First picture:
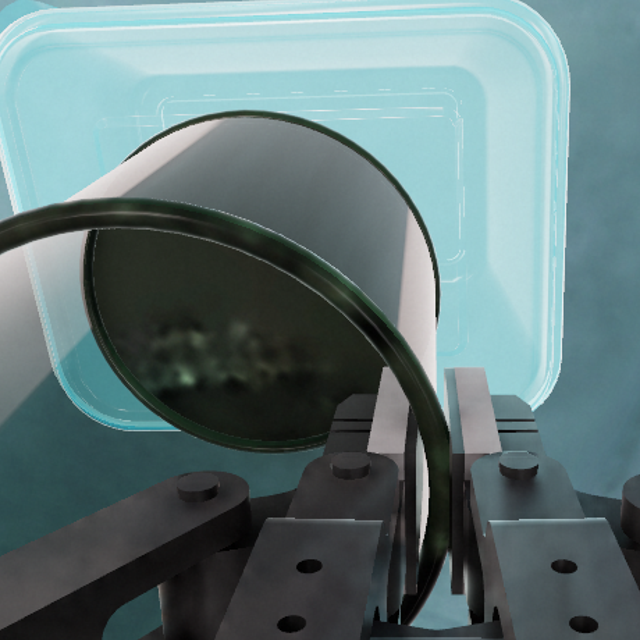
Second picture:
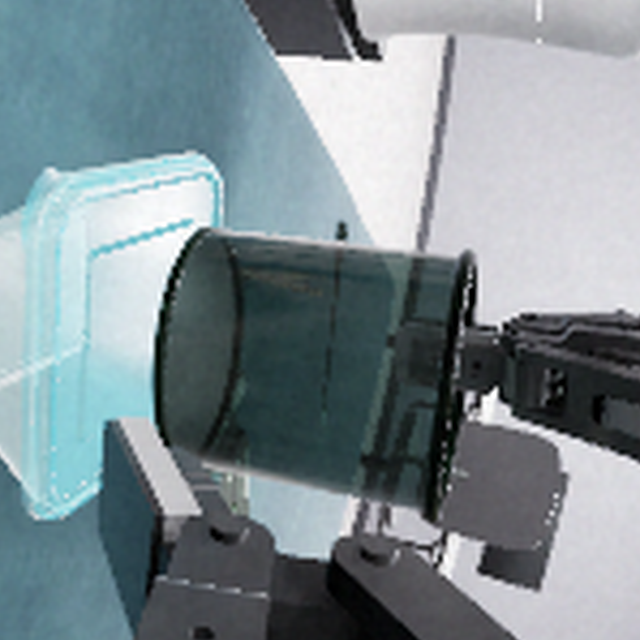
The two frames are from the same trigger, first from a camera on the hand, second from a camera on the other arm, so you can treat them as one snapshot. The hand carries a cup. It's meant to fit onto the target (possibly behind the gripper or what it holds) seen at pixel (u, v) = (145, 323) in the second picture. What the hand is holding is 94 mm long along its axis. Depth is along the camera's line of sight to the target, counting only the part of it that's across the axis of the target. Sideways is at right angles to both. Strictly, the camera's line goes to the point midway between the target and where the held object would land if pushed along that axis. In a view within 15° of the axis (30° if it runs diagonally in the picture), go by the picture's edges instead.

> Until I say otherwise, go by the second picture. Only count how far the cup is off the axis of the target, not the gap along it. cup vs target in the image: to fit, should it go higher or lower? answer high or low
high

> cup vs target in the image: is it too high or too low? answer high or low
low

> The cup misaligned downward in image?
Yes

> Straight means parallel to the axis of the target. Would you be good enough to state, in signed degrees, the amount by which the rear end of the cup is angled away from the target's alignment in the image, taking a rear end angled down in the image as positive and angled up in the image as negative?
-4°

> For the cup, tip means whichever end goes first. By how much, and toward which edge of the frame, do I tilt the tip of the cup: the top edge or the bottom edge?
4° toward the top edge

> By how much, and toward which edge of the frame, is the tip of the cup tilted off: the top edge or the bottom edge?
4° toward the bottom edge

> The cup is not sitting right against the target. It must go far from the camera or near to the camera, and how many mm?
Far from the camera, by 1.0 mm.
